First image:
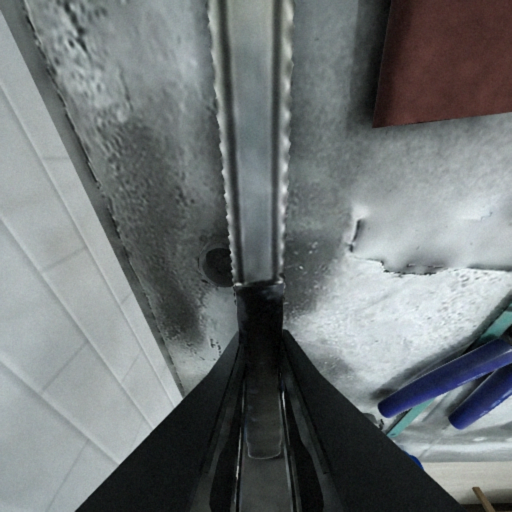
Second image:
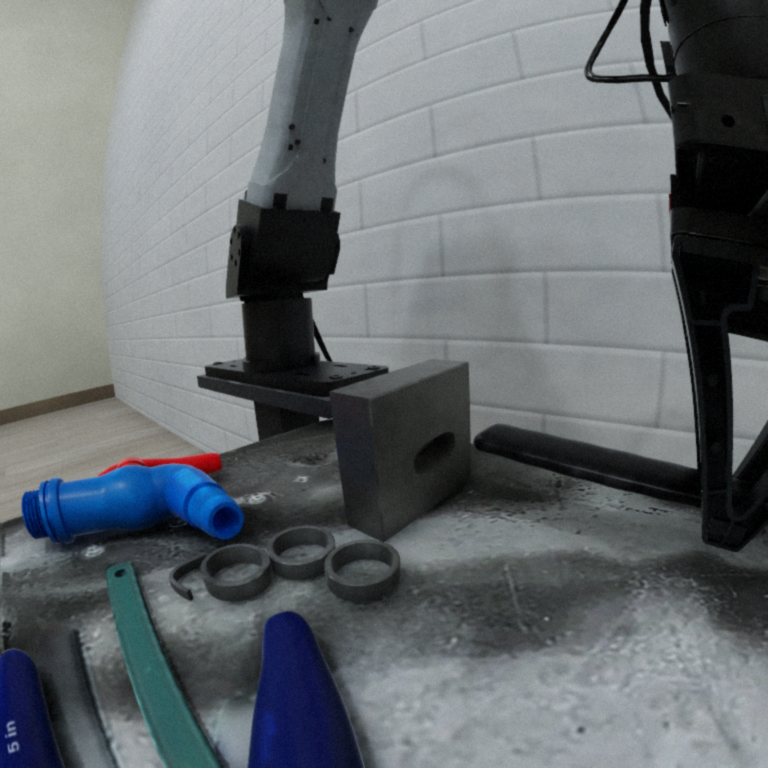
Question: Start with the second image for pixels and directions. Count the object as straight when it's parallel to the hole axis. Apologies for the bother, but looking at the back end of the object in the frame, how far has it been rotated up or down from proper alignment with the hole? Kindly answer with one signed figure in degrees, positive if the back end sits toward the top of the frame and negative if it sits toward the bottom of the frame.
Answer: -3.2°
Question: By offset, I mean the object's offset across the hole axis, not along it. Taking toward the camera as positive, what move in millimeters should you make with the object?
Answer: 5.0 mm
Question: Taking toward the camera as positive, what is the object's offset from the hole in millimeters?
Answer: -5.0 mm
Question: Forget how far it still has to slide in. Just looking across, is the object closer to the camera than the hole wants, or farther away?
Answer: farther away
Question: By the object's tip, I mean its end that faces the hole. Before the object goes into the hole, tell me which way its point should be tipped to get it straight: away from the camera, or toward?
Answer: Away
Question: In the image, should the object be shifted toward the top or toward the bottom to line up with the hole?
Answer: Toward the bottom
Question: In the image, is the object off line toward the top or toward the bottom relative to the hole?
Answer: Toward the top
